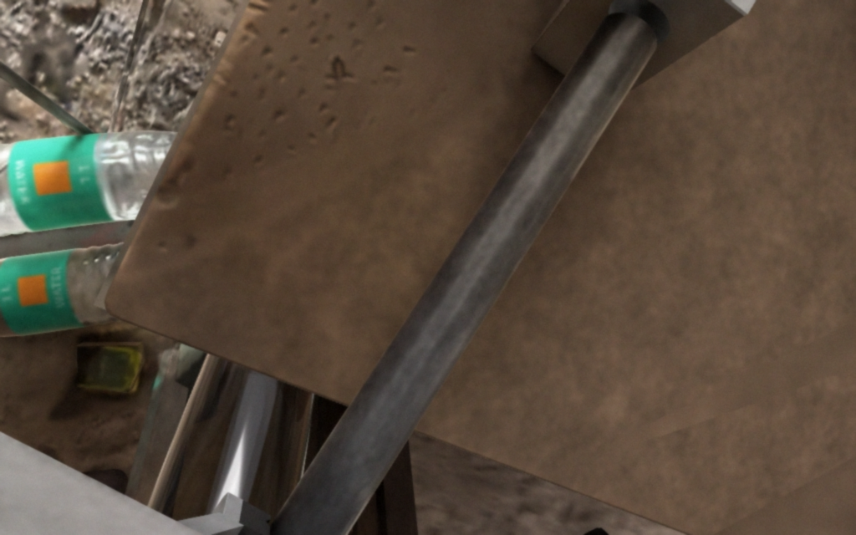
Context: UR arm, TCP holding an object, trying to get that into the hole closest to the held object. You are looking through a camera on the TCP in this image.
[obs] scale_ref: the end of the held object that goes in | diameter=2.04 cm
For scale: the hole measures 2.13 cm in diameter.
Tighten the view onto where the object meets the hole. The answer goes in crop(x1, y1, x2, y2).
crop(490, 0, 710, 220)
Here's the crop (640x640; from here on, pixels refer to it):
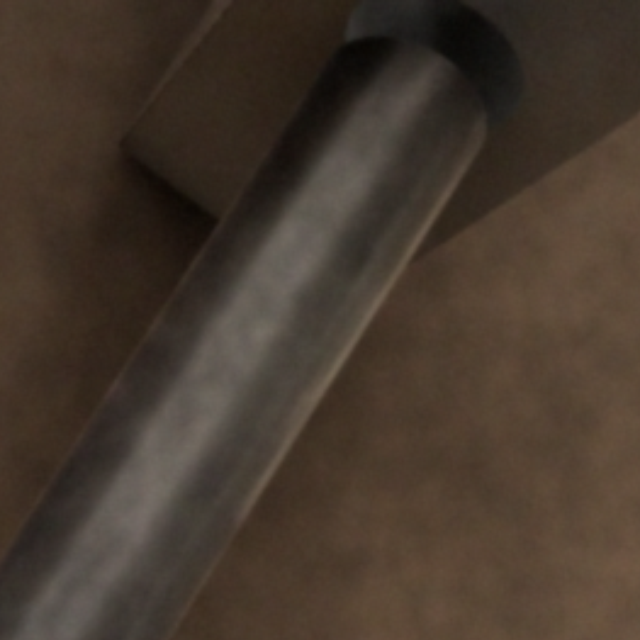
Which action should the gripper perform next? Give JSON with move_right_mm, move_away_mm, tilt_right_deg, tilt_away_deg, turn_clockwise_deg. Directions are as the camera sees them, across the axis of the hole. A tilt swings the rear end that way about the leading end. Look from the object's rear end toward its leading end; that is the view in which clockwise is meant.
{"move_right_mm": 0.3, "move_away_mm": -3.7, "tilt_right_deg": 0, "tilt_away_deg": 1, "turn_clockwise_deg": 0}
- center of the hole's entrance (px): [432, 62]
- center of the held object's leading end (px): [404, 101]
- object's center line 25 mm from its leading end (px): [293, 273]
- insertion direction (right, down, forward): [0.54, -0.84, 0.10]
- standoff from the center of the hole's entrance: 3 mm
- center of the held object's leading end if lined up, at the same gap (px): [418, 85]
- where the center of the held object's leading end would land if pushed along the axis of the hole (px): [418, 79]
